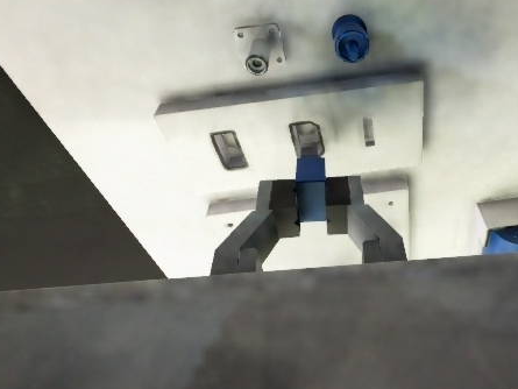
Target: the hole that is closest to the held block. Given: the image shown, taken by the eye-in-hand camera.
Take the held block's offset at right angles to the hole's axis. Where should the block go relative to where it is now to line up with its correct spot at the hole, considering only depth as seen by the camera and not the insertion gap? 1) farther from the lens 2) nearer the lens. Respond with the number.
2

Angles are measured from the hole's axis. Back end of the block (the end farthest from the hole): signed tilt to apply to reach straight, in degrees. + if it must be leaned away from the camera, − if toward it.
8.5°

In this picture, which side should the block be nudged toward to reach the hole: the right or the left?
It should be nudged toward the left.

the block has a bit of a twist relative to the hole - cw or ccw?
cw
